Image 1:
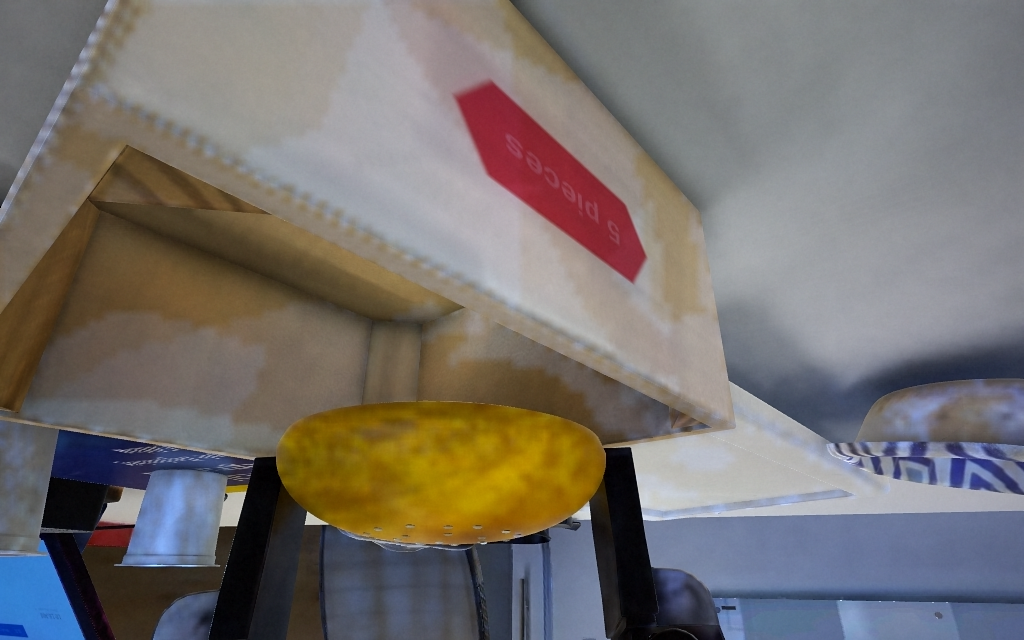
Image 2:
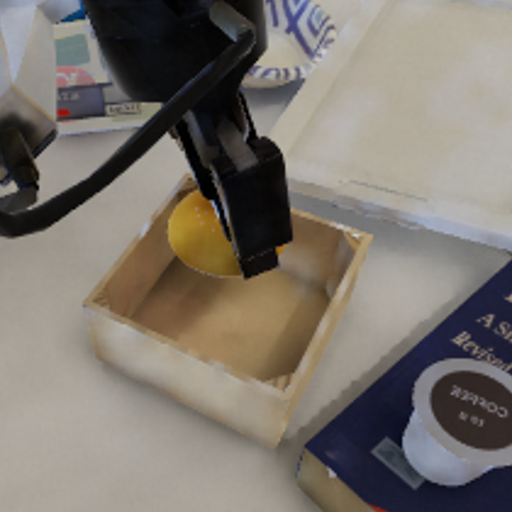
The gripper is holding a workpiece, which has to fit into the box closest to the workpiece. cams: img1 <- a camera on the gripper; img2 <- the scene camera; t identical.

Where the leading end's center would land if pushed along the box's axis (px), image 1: (448, 425)
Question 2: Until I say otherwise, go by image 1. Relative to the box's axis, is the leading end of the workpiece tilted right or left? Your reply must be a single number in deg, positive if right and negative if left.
-0.7
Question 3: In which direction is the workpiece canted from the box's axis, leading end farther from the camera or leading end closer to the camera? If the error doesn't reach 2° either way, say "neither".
neither
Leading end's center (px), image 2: (227, 234)
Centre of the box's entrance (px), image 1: (339, 415)
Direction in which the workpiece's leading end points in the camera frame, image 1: [0.00, -0.90, 0.44]
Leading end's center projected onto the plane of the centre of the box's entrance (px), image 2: (226, 238)
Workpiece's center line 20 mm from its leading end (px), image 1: (442, 533)
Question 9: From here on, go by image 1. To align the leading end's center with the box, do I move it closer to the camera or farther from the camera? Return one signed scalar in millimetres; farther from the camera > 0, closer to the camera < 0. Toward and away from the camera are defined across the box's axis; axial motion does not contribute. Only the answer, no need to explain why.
-2.8
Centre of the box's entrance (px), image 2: (229, 269)
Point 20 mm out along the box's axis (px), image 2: (231, 247)
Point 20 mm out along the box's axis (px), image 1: (325, 507)
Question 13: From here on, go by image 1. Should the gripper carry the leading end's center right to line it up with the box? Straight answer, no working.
No
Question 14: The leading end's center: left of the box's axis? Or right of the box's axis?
Right
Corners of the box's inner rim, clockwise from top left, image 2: (188, 177), (364, 236), (285, 393), (90, 303)
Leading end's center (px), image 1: (447, 443)
